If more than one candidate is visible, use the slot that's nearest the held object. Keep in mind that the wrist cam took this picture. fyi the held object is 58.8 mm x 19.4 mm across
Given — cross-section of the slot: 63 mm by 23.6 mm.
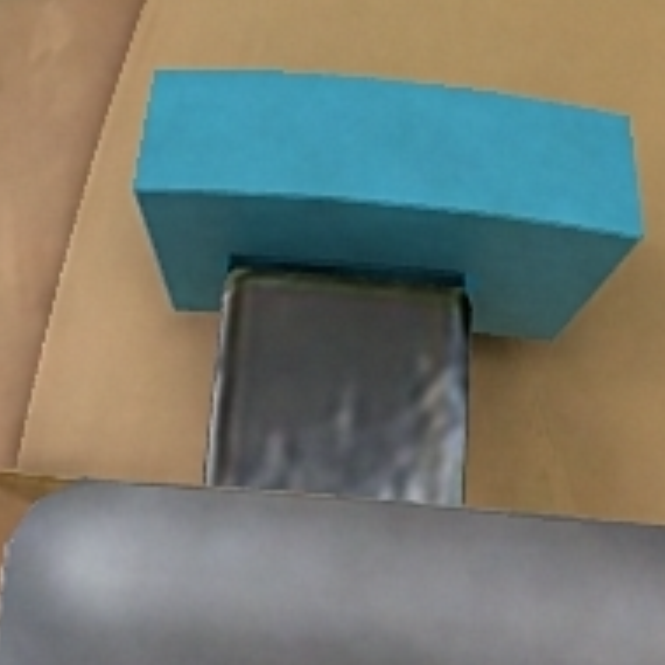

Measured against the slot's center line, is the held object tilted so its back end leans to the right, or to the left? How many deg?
left, 0.9°
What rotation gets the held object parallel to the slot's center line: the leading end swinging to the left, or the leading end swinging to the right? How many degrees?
left, 0.9°
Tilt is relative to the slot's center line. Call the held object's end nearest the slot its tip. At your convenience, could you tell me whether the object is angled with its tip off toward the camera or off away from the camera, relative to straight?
Toward
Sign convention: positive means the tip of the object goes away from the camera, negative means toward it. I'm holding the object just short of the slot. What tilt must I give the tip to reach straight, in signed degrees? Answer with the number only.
3.1
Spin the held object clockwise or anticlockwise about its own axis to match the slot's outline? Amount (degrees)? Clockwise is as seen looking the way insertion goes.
0.0°
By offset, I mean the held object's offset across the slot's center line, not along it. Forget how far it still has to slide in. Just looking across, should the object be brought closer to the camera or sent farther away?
farther away
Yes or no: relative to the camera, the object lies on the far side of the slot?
No
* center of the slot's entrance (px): (349, 282)
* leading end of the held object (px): (348, 287)
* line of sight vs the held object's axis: 67.8°
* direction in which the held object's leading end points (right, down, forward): [0.08, -0.99, 0.07]
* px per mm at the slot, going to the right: 4.0
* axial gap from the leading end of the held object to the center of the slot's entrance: 3.4 mm
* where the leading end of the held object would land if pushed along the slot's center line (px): (348, 275)
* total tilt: 3.2°
